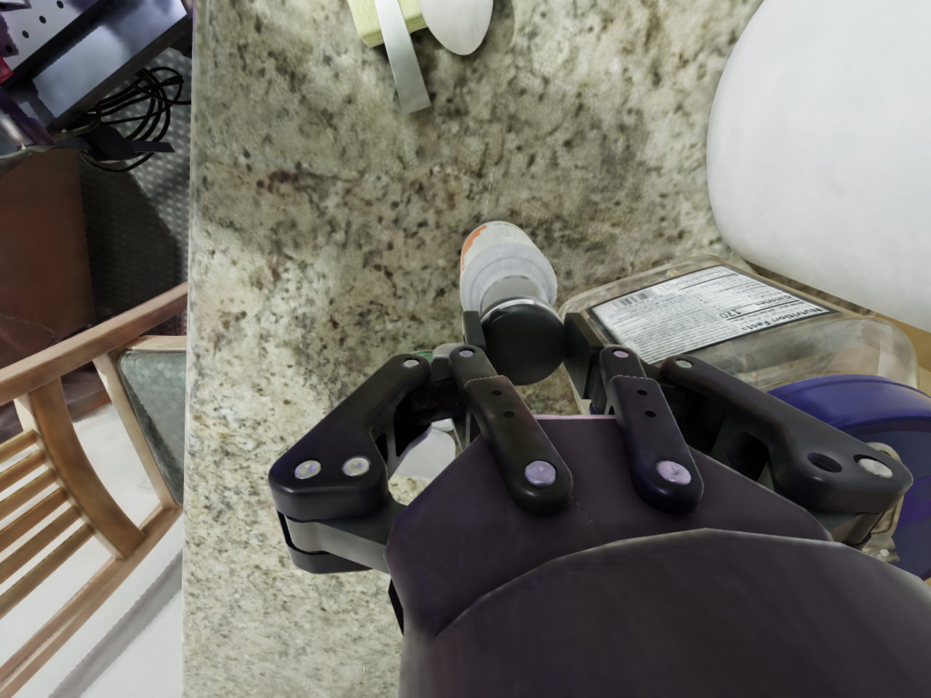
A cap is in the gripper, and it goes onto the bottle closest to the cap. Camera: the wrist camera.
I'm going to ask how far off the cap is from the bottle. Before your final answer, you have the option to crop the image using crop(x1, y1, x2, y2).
crop(440, 200, 610, 370)
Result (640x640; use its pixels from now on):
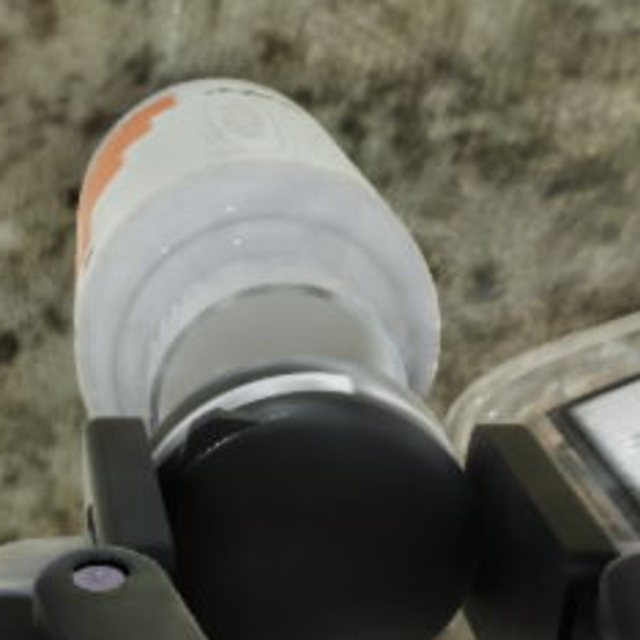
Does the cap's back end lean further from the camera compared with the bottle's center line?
yes
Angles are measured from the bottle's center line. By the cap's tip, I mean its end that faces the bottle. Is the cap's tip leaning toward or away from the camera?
It's leaning toward the camera.
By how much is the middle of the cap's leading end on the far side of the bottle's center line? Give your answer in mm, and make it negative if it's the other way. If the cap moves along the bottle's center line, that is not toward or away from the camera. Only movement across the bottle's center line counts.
10.3
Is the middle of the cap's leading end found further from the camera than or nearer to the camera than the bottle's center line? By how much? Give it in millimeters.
further, 10.3 mm
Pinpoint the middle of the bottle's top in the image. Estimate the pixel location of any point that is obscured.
[277, 409]
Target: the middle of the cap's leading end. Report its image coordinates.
[290, 504]
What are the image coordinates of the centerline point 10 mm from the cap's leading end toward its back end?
[302, 546]
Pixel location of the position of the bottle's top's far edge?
[313, 521]
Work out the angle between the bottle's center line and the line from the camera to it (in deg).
22°
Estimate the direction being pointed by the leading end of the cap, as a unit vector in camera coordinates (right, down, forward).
[-0.01, -0.52, 0.85]
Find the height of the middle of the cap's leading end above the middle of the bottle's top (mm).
5.1 mm
